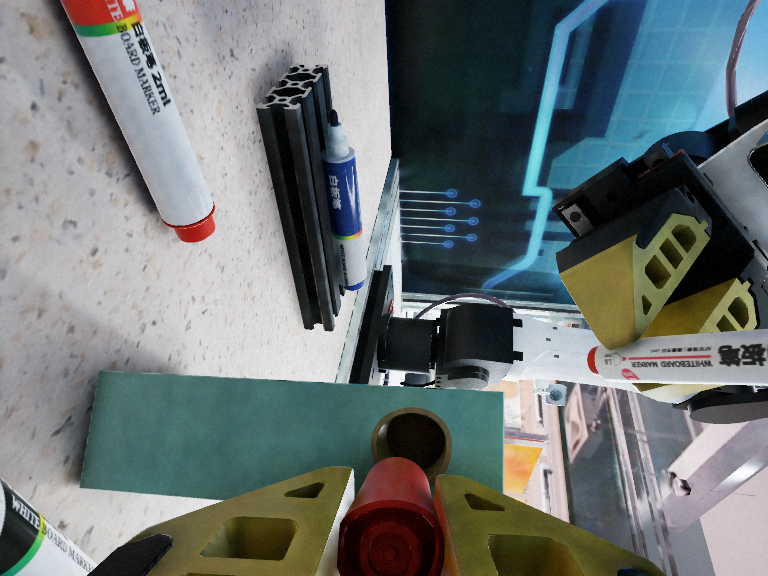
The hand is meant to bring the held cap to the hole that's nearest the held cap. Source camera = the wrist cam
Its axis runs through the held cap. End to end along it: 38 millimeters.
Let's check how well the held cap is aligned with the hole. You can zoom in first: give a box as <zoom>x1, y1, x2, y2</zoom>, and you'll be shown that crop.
<zoom>300, 346, 530, 576</zoom>
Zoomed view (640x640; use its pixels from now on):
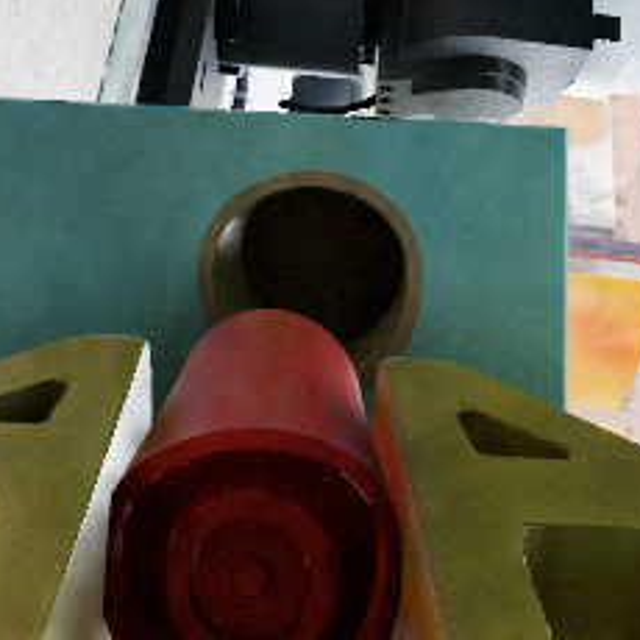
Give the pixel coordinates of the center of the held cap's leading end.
x=268, y=403
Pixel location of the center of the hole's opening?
x=309, y=284
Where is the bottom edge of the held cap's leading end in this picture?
x=269, y=501
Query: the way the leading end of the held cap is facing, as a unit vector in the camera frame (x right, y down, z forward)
[0.05, 0.15, 0.99]
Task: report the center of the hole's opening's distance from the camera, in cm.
12.4 cm
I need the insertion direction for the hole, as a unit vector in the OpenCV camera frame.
[0.12, 0.20, 0.97]
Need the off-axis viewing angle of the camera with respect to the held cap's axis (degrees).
14.6
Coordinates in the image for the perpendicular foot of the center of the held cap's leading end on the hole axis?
x=305, y=291
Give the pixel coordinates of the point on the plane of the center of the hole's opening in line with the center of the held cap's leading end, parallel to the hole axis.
x=274, y=391
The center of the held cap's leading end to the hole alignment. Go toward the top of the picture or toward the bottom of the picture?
up
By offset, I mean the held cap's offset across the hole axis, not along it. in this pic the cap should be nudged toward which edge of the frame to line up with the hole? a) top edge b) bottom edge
a
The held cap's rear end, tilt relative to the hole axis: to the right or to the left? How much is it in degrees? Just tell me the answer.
3.7° right
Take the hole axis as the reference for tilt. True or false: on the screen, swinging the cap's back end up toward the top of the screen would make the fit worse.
False
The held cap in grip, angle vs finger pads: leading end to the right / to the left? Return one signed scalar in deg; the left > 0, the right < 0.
-1.3
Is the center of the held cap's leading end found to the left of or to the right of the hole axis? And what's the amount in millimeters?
3 mm left
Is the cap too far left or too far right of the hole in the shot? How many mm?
Left, 3 mm
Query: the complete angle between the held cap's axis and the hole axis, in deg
5.0
